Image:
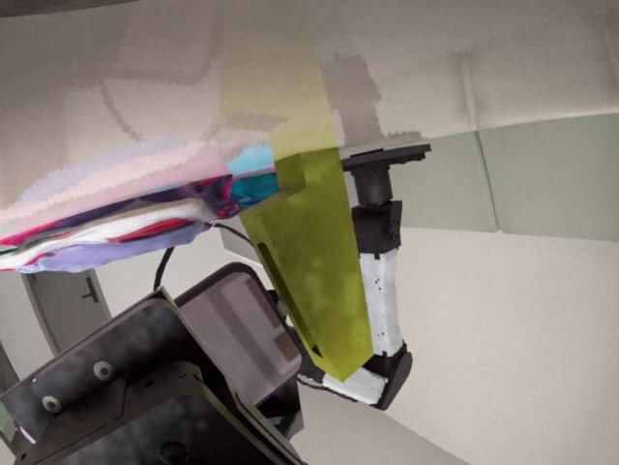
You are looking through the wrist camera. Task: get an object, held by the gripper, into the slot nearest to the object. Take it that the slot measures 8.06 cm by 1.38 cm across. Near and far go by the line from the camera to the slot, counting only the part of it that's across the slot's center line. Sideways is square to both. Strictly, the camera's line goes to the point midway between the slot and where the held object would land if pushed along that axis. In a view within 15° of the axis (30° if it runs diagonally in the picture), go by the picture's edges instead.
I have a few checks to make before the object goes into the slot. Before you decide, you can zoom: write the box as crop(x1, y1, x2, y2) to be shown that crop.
crop(150, 200, 390, 440)
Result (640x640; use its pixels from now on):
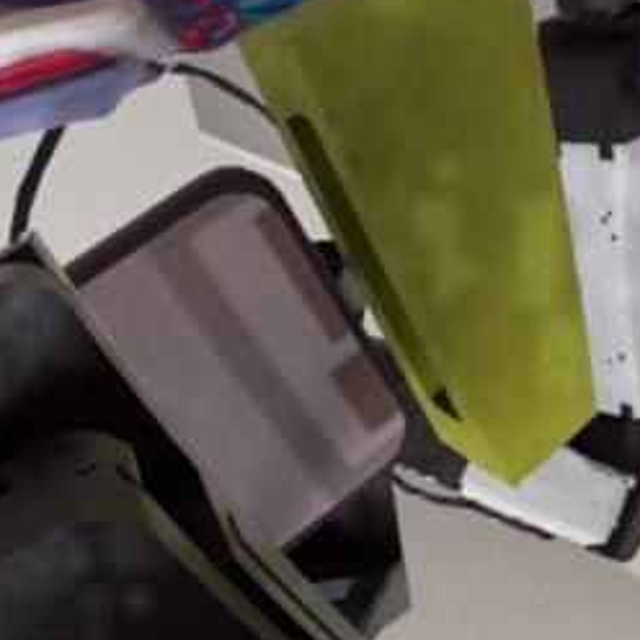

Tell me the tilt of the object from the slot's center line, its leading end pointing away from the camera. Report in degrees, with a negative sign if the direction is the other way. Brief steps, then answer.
If it were straight, the object would be seen about 77° from end-on
It's seen about 79° from end-on
Its rear end leans 79 - 77 = 2° farther from the camera, so its leading end points closer to the camera
So: -2

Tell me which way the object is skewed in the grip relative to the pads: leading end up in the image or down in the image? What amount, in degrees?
0 degrees

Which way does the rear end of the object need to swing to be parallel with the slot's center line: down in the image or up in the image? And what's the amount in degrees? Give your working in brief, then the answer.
Leading end at (344, 303)
30 mm back along its center line: (227, 389)
If it were straight, that would be at (224, 385)
The difference has a component of 4.8 px down in the image
At about 5.06 px/mm, that's 4.8 / 5.06 = 0.9 mm
Its rear end leans asin(0.9 / 30) = 2° that way, so its leading end points up in the image
So: up, 2 degrees

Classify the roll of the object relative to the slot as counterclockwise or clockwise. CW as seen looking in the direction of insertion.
counterclockwise

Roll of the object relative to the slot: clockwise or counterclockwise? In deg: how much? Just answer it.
counterclockwise, 2 degrees

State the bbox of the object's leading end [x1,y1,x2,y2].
[255, 166, 425, 422]

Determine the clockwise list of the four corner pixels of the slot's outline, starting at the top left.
(281, 110), (309, 116), (464, 426), (431, 404)

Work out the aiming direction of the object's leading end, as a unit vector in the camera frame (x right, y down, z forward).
[0.75, -0.51, 0.42]

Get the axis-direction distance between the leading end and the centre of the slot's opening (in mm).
8.7 mm

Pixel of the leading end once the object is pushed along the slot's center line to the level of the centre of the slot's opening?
(377, 280)

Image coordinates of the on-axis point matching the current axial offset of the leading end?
(345, 304)

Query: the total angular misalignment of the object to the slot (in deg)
3 degrees
